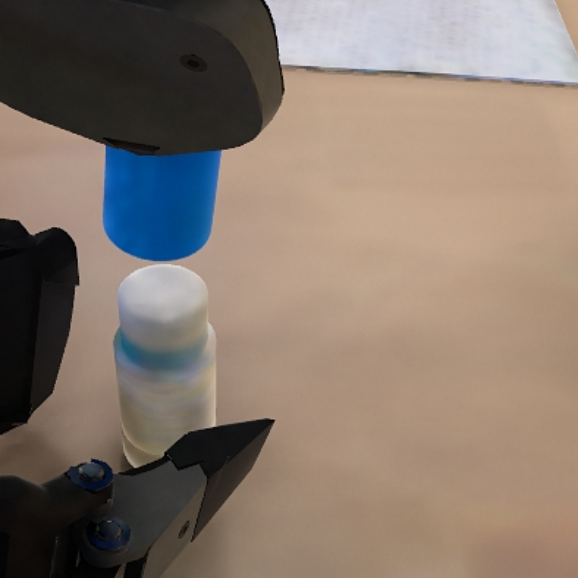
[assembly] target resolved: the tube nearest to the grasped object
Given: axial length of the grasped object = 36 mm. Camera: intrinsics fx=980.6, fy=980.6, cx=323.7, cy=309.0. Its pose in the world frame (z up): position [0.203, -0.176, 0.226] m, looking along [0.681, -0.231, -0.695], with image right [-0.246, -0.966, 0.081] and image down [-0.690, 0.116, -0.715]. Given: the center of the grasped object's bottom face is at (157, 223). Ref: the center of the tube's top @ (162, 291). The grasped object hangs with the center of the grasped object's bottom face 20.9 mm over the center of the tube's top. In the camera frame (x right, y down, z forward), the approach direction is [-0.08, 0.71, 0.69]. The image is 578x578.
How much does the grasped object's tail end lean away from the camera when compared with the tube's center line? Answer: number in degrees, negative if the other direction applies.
-3
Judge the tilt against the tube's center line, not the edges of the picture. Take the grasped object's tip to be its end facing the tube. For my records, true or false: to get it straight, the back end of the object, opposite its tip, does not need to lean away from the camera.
False
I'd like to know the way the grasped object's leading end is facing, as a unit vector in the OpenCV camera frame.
[-0.18, 0.68, 0.71]
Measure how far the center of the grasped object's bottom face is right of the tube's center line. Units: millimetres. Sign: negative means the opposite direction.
0
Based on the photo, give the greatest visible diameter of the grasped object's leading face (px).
109 px
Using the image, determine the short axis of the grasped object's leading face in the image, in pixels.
72 px
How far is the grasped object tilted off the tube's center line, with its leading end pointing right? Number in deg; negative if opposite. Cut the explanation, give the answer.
-6
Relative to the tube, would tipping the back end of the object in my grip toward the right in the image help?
No
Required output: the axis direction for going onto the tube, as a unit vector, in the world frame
[0.00, 0.00, -1.00]
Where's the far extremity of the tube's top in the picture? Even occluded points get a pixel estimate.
(161, 261)
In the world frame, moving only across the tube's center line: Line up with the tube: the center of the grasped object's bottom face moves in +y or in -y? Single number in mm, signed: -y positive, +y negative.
0
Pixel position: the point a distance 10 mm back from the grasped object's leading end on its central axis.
(160, 190)
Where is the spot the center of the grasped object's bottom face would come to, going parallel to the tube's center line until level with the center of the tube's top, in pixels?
(160, 290)
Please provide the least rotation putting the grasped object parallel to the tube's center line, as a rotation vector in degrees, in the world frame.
[-5, 4, 0]
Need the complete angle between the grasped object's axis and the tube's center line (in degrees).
6 degrees
